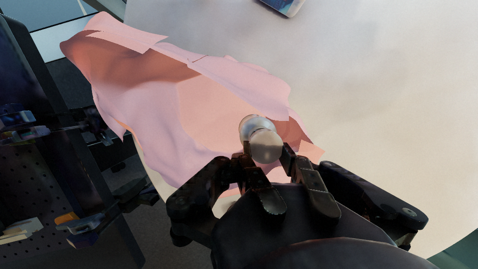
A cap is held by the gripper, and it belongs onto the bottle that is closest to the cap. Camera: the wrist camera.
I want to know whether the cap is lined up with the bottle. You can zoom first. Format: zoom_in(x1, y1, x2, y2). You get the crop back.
zoom_in(230, 90, 330, 190)
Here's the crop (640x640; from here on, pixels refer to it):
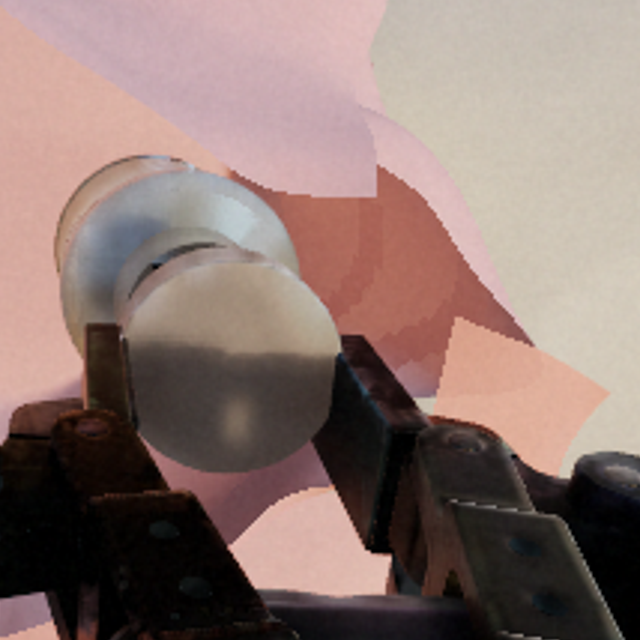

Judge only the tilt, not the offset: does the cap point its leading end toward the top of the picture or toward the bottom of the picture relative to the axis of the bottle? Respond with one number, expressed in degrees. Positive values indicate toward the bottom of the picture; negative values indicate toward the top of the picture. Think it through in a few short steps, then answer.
Leading end at (220, 349)
10 mm back along its center line: (227, 366)
If it were straight, that would be at (232, 365)
The difference has a component of 1.5 px toward the bottom of the picture
At about 5.5 px/mm, that's 1.5 / 5.5 = 0.3 mm
Its rear end leans asin(0.3 / 10) = 2° that way, so its leading end points toward the top of the picture
Answer: -2

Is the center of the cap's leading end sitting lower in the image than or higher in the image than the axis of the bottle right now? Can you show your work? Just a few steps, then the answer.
Leading end at (220, 349), bottle at (200, 317)
Gap along the axis ≈ 15.6 mm
Pushed straight on, it lands at (204, 329)
Its miss has a component of 11.9 px toward the bottom of the picture
Scale that way ≈ 4.81 px/mm
Offset = 11.9 / 4.81 = 2.5 mm
Answer: lower
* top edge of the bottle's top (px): (203, 241)
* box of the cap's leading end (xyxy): [116, 247, 326, 447]
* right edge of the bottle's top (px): (276, 316)
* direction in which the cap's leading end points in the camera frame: [0.05, -0.22, 0.97]
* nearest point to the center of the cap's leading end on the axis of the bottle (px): (216, 336)
